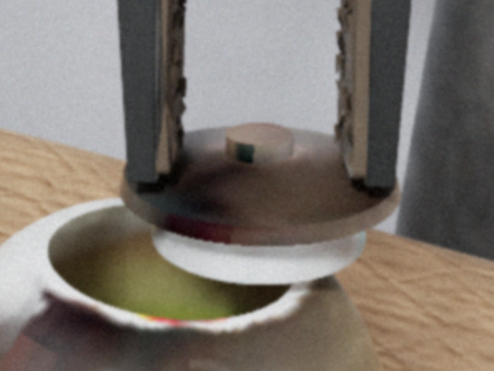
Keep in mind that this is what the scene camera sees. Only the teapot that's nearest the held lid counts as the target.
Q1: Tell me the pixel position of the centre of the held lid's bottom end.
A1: (258, 233)
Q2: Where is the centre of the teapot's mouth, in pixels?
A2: (172, 255)
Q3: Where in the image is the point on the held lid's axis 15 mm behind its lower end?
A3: (259, 148)
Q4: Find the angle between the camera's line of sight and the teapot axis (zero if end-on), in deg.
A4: 64 degrees
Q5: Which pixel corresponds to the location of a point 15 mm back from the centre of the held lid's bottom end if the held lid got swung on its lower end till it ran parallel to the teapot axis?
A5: (269, 148)
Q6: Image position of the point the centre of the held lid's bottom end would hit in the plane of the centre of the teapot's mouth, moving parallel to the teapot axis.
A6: (256, 246)
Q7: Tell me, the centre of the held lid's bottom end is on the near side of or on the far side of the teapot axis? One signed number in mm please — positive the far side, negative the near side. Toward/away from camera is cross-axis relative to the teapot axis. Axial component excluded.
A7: 7
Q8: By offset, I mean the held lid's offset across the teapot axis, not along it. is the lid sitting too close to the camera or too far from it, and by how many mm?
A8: too far from the camera, 7 mm
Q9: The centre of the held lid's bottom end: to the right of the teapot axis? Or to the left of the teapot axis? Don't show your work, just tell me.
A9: Right
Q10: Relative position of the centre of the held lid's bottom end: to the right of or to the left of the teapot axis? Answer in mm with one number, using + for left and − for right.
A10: -13
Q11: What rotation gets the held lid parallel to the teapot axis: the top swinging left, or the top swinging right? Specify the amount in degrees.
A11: Right, 6 degrees
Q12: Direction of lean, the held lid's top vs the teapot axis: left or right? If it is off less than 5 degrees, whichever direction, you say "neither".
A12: Left
